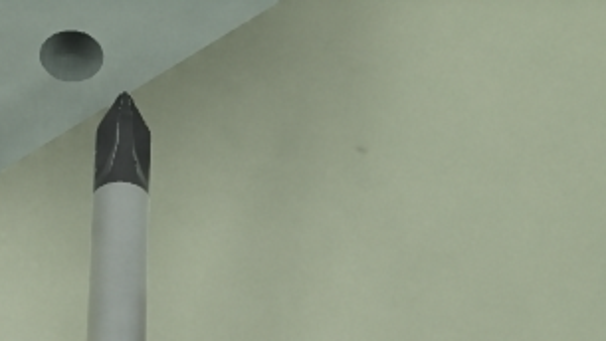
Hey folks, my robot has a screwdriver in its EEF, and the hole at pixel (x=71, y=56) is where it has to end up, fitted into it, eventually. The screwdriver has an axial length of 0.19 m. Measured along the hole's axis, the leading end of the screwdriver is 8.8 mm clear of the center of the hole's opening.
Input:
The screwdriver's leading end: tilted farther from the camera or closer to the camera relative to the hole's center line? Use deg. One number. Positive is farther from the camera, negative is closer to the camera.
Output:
-11

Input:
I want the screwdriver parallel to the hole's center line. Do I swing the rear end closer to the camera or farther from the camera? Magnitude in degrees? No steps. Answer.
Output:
closer, 11°

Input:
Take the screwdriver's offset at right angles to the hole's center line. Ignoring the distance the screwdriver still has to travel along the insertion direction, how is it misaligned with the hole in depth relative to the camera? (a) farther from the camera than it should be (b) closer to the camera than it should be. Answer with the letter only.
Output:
b

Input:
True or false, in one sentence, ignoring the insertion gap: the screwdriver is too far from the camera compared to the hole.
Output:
False, it is not too far from the camera.

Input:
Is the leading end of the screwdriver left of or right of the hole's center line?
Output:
right

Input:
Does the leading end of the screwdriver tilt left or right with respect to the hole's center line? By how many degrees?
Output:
left, 1°

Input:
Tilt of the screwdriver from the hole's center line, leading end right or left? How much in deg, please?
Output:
left, 1°

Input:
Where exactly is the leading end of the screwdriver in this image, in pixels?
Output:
(124, 95)

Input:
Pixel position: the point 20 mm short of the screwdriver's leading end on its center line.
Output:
(116, 279)

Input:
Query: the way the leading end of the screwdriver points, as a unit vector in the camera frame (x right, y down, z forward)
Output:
[0.04, -0.86, 0.52]

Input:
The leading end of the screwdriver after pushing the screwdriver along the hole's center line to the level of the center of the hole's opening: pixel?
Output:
(127, 35)

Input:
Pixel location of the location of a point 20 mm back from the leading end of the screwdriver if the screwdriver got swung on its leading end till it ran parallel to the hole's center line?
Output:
(116, 247)
